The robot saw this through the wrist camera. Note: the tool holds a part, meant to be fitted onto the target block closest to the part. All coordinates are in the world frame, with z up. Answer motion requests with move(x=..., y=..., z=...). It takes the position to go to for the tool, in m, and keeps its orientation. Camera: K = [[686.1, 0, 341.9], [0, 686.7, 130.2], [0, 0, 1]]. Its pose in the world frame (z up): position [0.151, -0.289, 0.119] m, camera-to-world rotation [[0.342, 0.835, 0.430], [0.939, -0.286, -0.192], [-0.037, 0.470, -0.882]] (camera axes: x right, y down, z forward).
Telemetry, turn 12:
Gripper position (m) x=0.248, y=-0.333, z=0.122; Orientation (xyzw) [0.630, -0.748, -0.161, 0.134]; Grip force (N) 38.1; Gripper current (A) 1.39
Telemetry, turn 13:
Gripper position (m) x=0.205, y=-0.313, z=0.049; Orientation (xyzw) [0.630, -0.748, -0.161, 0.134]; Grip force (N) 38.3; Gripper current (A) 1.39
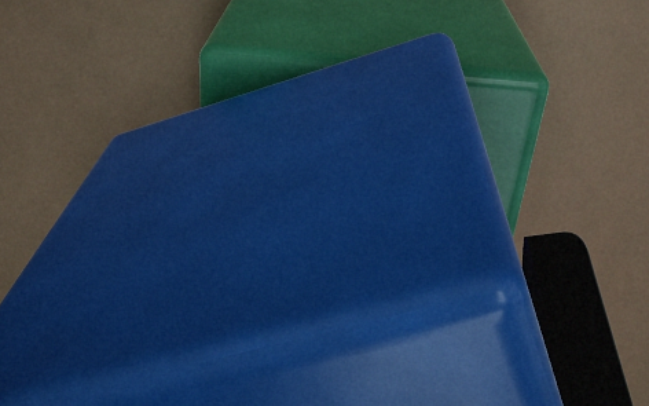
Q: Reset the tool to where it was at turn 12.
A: move(x=0.248, y=-0.333, z=0.122)
